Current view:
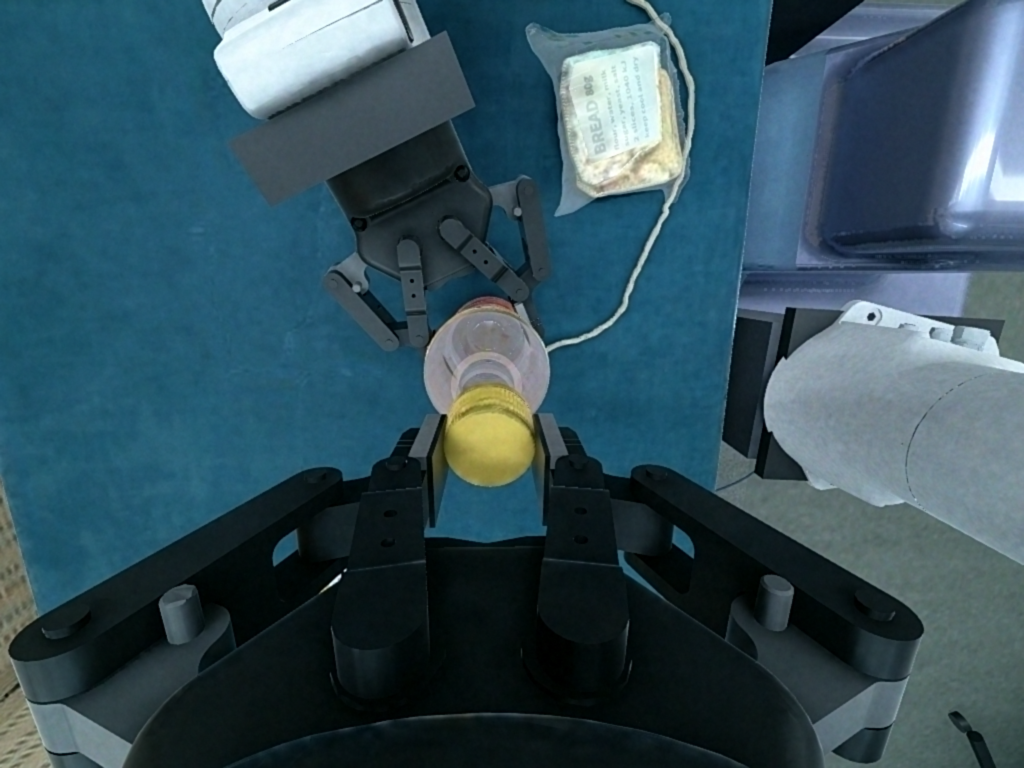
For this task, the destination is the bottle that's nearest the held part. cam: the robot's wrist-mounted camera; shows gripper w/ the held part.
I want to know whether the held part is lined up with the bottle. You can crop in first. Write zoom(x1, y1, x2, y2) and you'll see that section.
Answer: zoom(380, 280, 560, 460)
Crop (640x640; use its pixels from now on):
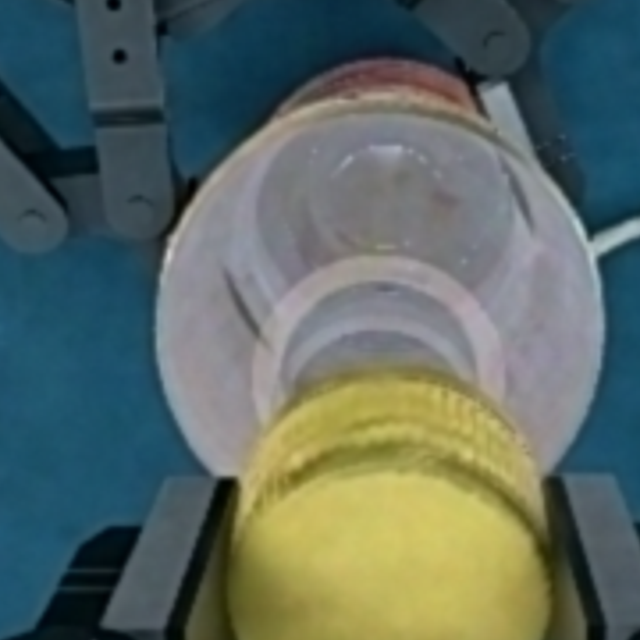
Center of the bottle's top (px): (377, 421)
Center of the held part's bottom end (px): (391, 502)
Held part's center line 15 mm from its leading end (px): (391, 574)
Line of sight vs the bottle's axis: 15.1°
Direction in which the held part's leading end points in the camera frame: [-0.04, -0.37, 0.93]
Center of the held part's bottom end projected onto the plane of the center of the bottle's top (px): (394, 436)
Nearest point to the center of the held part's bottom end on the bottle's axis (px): (372, 484)
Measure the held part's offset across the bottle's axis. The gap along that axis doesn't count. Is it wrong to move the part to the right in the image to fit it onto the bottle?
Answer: Yes
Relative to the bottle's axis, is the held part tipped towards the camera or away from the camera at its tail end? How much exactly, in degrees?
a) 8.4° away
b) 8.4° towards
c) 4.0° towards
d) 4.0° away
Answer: a
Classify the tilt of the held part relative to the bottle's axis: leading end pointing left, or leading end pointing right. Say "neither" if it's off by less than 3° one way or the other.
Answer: neither
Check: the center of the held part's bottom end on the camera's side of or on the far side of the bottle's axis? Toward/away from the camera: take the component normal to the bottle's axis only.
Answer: Far side
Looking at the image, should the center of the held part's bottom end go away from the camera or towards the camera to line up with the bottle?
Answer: Towards
